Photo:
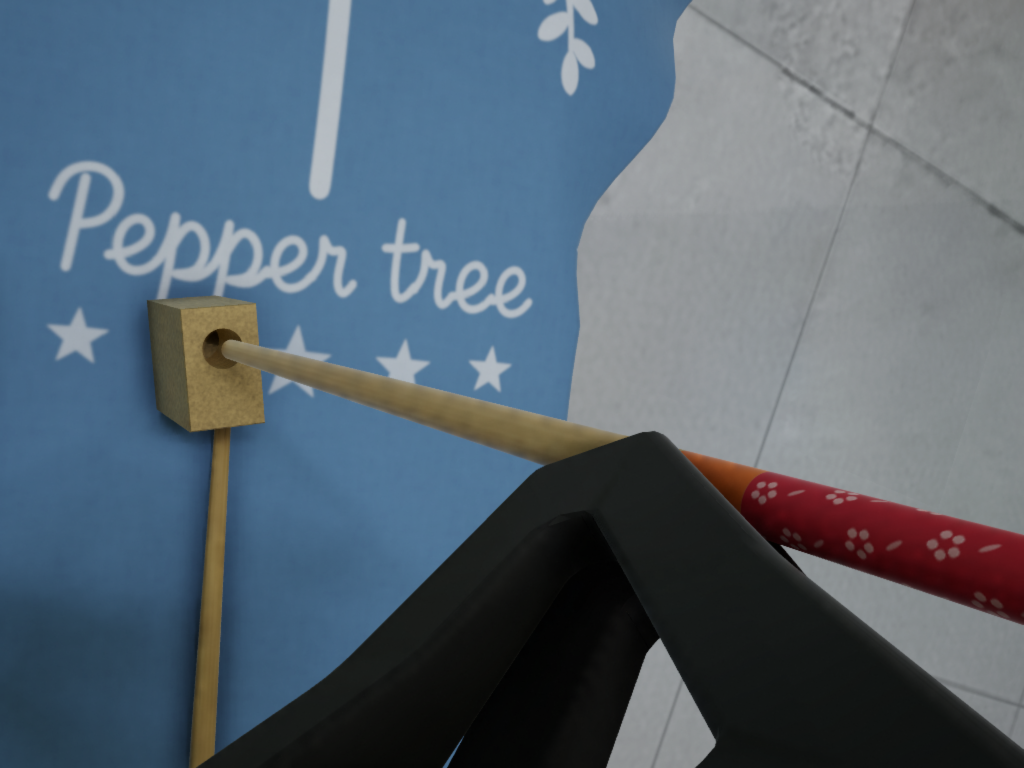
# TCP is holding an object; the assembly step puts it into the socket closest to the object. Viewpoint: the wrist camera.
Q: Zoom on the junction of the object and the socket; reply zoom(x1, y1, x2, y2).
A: zoom(160, 270, 280, 390)
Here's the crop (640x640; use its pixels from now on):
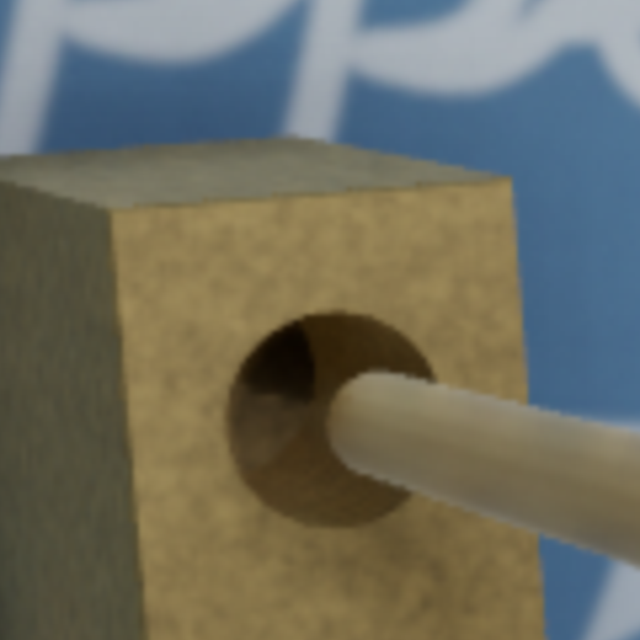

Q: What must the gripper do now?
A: Swing the object's back end 2.2° left, pivoting on its leading end. Move the object 1.7 mm right. Then slide it straight in.

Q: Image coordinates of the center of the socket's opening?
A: (335, 420)

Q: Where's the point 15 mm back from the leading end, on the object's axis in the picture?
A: (490, 456)

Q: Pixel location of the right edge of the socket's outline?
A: (444, 415)

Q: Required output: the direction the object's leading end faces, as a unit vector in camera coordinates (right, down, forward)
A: [-0.51, -0.11, 0.85]

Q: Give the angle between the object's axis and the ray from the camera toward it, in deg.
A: 17.1

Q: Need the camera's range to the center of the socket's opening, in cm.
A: 25.7 cm

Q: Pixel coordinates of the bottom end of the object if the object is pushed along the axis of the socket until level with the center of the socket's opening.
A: (295, 394)
